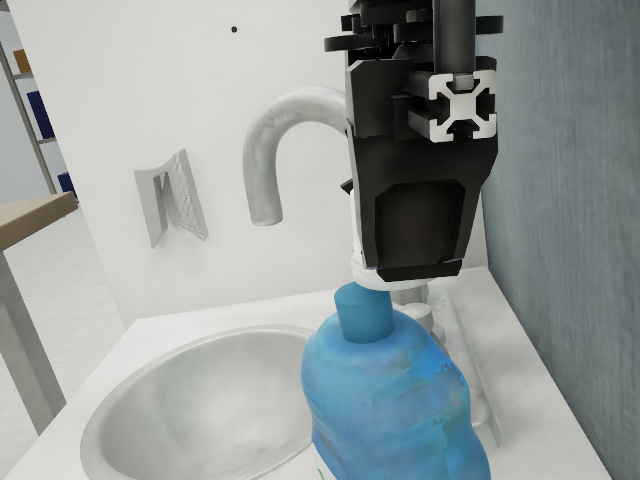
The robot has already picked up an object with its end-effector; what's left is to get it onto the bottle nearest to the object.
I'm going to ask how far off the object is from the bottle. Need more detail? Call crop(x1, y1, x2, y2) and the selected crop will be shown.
crop(280, 170, 510, 400)
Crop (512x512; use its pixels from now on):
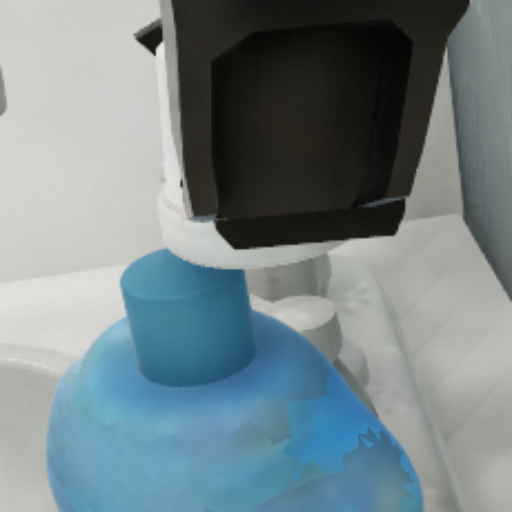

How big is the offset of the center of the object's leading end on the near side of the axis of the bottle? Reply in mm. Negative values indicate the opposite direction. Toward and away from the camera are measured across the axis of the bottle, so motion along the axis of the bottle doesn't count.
0.9

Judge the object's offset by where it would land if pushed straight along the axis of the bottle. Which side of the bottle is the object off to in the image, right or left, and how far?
Right, 11.2 mm

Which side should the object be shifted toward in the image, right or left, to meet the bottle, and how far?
Left, 11.2 mm

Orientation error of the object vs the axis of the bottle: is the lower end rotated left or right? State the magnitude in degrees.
1° left
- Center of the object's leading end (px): (266, 225)
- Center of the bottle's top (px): (179, 267)
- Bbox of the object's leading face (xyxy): [164, 186, 371, 270]
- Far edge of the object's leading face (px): (256, 190)
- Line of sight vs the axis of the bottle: 65°
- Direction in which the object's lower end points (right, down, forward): [0.19, 0.93, 0.30]
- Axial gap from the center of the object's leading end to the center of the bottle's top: 3.9 mm
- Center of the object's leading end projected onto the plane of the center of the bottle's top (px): (271, 255)
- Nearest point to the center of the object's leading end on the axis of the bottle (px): (174, 238)
